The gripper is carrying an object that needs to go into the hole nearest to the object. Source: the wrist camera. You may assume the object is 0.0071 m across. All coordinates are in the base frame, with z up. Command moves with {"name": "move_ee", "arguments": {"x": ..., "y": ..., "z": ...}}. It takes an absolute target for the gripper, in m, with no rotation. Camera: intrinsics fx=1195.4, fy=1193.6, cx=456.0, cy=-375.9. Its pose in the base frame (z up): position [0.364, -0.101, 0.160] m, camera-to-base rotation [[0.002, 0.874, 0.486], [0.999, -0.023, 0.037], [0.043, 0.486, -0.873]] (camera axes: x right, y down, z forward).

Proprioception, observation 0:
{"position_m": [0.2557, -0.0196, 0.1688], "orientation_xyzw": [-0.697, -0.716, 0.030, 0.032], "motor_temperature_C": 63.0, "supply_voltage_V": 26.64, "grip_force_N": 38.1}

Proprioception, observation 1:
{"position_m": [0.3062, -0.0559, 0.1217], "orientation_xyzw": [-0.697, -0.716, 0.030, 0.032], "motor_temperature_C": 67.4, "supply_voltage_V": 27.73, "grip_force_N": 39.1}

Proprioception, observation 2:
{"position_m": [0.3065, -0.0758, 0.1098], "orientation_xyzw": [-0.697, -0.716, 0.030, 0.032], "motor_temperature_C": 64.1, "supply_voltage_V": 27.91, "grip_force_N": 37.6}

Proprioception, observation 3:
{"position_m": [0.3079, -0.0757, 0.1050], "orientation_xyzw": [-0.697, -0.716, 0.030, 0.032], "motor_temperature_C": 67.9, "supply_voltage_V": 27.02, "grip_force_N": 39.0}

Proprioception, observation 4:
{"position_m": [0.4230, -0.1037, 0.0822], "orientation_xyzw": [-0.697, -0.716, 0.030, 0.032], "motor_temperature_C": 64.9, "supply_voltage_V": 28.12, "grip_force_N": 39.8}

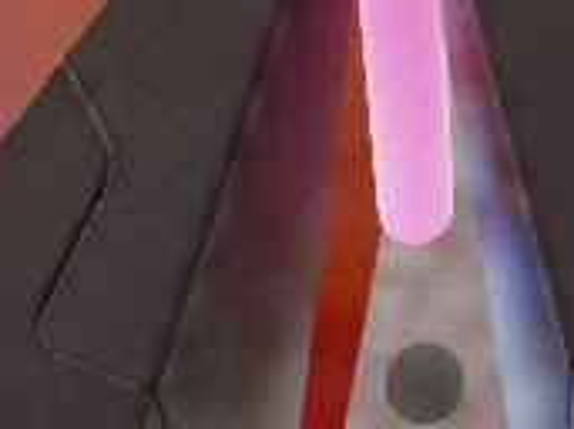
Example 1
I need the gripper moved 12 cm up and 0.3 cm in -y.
{"name": "move_ee", "arguments": {"x": 0.4230, "y": -0.1067, "z": 0.2022}}
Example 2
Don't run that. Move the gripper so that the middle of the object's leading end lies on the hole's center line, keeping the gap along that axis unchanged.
{"name": "move_ee", "arguments": {"x": 0.4230, "y": -0.1035, "z": 0.0848}}
